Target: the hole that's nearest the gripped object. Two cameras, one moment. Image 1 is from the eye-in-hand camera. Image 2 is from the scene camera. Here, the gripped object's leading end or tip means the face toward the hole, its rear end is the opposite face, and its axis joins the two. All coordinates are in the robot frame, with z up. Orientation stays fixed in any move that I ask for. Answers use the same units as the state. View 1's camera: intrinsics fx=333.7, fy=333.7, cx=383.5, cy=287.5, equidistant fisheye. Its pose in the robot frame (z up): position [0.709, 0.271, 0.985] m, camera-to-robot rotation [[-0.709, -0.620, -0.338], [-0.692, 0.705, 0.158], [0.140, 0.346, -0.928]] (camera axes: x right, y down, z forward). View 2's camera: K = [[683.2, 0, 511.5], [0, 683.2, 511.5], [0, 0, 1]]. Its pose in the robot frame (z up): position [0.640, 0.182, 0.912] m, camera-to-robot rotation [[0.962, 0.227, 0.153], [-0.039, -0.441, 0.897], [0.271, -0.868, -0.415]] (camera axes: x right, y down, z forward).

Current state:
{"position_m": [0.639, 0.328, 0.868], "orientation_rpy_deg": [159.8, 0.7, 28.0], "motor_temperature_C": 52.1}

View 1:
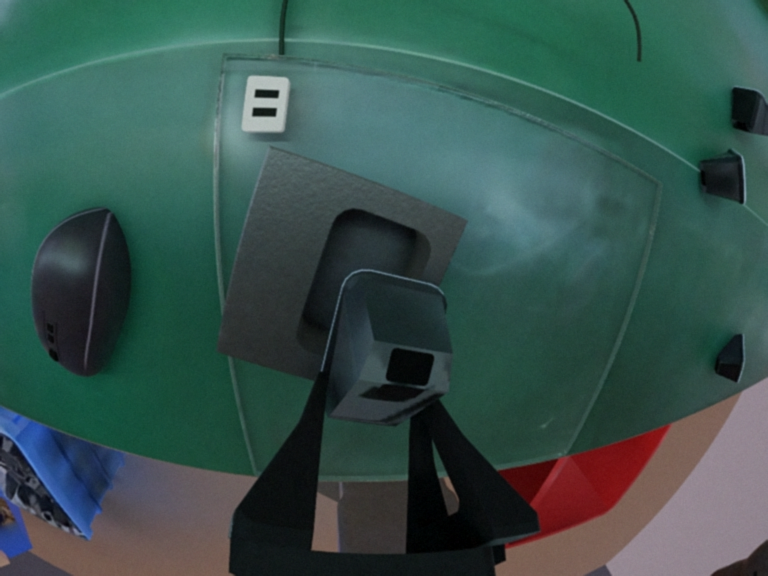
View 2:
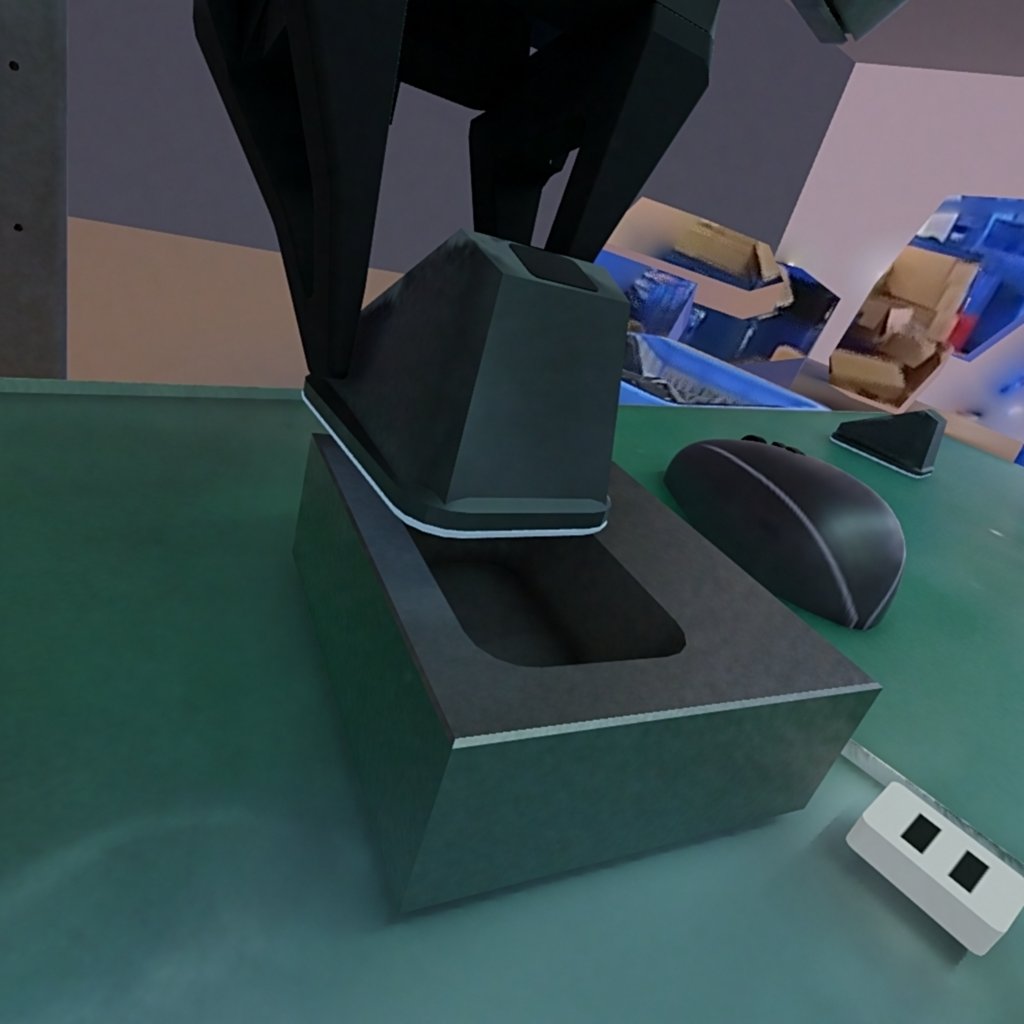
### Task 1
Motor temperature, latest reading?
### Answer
52.1 C
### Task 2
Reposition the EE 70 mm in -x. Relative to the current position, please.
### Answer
[-0.070, 0.000, 0.000]
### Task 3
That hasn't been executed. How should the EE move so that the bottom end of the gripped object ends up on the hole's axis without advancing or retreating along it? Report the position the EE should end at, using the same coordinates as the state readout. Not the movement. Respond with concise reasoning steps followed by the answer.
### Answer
Now at [0.639, 0.328, 0.868]
Move by [0.019, -0.011, 0.000]
x: 0.639 + 0.019 = 0.658
y: 0.328 - 0.011 = 0.317
z: 0.868 + 0.000 = 0.868
=> [0.658, 0.317, 0.868]
